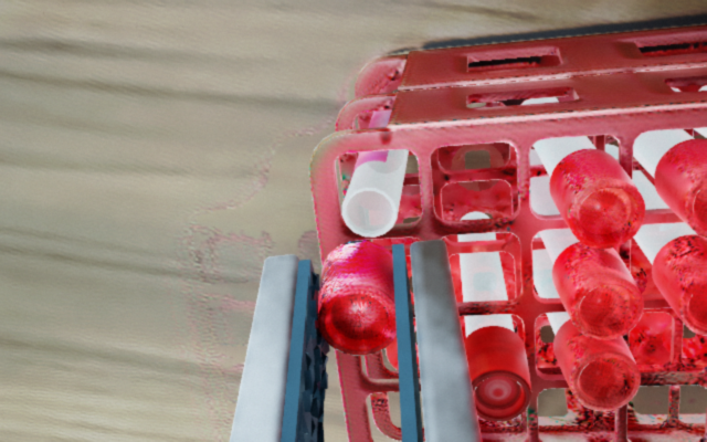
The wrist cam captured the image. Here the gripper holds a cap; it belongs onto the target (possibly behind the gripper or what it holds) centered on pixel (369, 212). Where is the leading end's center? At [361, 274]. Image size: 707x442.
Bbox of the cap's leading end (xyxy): [321, 239, 400, 308]
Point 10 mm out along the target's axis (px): [363, 234]
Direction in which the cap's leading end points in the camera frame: [0.03, -0.43, 0.90]
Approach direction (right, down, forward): [0.13, -0.42, 0.90]
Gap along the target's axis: 18 mm
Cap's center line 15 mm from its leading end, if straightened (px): [350, 317]
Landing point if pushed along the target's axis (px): [371, 231]
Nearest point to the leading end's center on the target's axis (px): [358, 253]

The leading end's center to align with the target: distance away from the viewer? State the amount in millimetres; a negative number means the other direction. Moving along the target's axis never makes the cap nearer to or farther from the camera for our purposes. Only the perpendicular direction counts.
-4

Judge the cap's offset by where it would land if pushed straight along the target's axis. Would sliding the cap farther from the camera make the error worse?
Yes

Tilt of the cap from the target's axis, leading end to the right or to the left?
Left

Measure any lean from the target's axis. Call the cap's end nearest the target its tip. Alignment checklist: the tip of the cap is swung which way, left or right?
left
